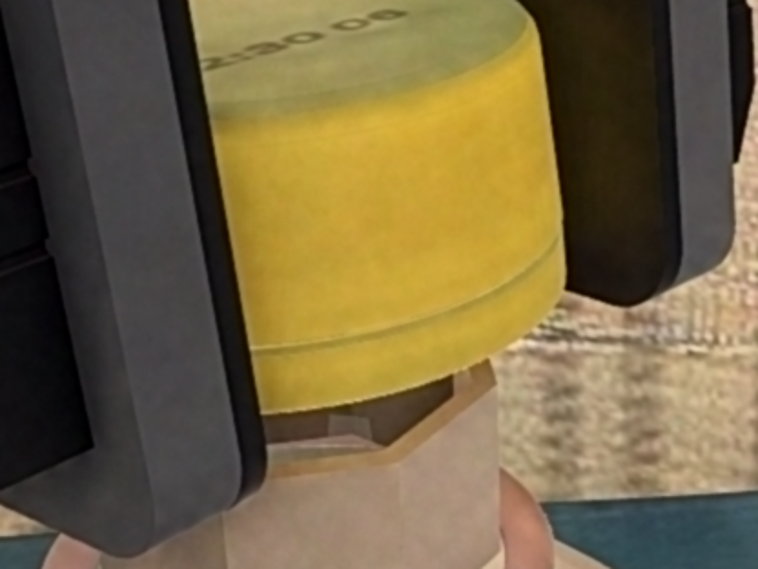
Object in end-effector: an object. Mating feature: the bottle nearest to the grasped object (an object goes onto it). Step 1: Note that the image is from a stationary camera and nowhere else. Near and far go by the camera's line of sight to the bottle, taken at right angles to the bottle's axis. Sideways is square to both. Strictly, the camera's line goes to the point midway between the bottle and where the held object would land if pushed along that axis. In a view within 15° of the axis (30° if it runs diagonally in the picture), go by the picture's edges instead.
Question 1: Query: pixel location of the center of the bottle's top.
[290, 363]
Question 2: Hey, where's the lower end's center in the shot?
[308, 303]
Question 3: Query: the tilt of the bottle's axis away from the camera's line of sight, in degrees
56 deg
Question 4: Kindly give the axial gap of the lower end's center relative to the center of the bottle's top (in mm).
5 mm
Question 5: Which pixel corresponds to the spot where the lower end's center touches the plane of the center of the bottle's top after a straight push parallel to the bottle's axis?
[313, 374]
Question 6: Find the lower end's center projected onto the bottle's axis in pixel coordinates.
[284, 291]
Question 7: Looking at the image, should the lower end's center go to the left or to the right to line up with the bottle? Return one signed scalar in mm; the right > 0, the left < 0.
-1
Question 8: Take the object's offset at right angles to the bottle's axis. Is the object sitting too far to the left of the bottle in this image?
No
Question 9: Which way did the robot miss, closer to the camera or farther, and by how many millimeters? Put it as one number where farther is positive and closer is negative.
-1 mm
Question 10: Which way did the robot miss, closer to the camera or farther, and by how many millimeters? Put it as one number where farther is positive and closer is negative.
-1 mm
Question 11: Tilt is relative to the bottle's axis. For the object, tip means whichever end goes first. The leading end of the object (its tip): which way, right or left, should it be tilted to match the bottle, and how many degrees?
Left, 4°
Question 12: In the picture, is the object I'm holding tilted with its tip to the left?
No
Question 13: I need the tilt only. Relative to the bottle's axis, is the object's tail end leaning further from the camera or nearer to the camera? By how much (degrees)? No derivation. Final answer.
Further, 9 deg
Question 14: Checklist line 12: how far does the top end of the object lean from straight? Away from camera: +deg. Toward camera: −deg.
9°
